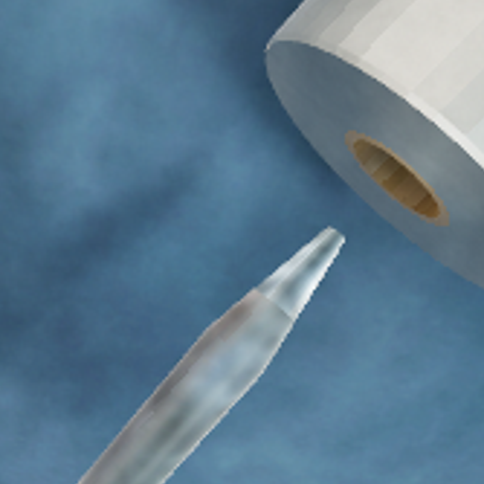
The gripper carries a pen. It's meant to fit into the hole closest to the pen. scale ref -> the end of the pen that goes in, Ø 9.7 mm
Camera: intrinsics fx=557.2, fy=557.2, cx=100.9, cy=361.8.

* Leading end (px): [336, 233]
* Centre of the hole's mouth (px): [395, 179]
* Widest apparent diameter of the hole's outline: 113 px
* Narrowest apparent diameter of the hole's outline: 30 px
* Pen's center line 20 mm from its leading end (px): [236, 347]
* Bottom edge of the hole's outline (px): [437, 217]
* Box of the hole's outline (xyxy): [353, 139, 439, 218]
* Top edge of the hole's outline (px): [353, 141]
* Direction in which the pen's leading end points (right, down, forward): [0.63, -0.76, -0.17]
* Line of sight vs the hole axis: 77 deg
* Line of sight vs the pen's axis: 76 deg
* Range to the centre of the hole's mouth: 8.2 cm
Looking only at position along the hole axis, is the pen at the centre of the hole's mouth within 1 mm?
No
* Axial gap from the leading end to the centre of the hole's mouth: 8.9 mm
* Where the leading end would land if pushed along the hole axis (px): [391, 181]
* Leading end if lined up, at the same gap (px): [338, 233]
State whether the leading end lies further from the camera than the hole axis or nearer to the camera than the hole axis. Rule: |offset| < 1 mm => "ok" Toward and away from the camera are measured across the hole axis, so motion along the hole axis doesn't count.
Further
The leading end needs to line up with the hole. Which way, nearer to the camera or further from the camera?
Nearer
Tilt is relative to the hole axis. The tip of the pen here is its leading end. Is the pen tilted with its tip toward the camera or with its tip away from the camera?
It's tilted 7° with its tip away from the camera.
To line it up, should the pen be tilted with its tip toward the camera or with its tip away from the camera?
Tilt it 7° with its tip toward the camera.
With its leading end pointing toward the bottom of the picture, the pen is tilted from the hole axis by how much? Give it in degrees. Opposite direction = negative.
-6
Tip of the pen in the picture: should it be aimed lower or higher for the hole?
lower
